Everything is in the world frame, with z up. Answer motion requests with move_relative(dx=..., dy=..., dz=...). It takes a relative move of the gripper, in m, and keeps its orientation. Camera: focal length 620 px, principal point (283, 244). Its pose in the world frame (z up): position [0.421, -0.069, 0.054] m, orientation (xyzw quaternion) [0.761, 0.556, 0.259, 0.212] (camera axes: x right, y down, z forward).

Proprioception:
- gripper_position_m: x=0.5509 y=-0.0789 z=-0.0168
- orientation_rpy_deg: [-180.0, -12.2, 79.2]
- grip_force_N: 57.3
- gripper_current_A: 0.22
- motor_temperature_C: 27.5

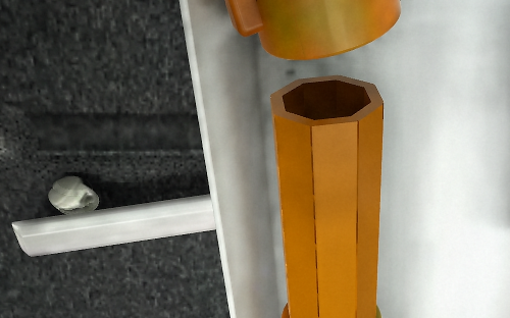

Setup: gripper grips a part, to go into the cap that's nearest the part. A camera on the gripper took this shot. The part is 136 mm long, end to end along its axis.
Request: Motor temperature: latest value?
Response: 27.5 C
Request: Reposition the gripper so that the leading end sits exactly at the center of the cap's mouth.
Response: move_relative(dx=-0.0072, dy=0.0027, dz=-0.0027)
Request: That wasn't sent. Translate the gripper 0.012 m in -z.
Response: move_relative(dx=0.0000, dy=0.0000, dz=-0.0120)
